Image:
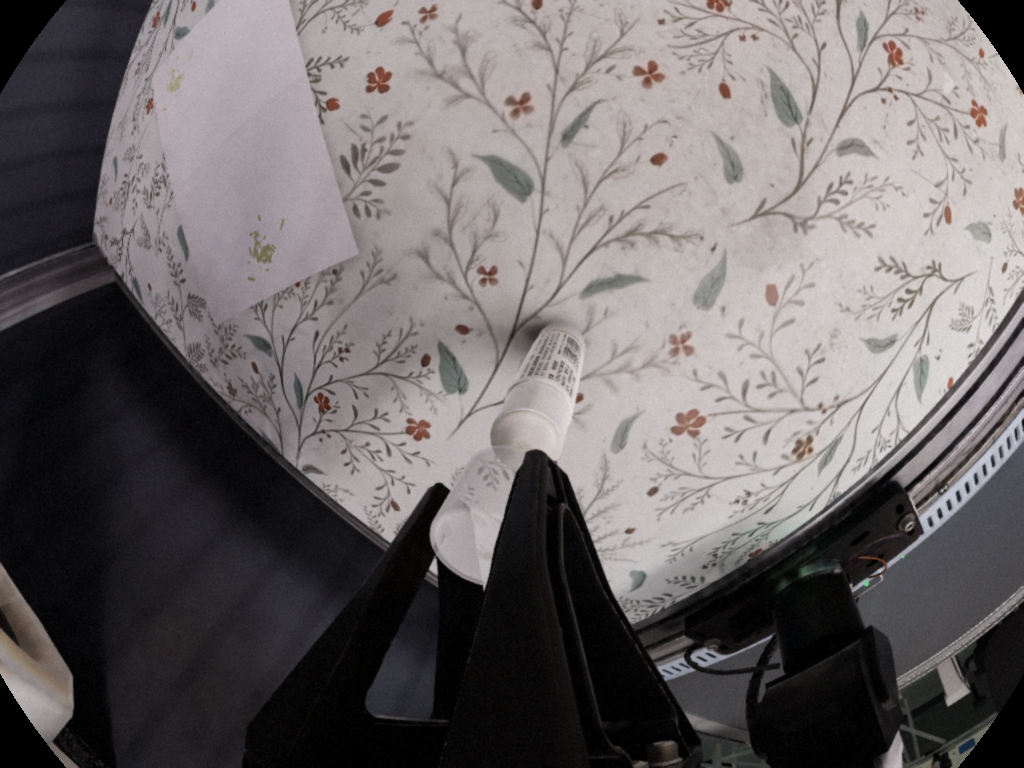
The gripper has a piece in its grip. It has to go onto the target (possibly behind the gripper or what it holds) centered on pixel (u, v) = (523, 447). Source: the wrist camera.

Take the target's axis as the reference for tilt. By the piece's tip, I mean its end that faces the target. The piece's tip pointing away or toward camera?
away
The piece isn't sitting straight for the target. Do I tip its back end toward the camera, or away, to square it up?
Away
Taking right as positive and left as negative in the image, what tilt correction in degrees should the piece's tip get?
-2°
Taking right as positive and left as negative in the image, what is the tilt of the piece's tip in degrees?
2°
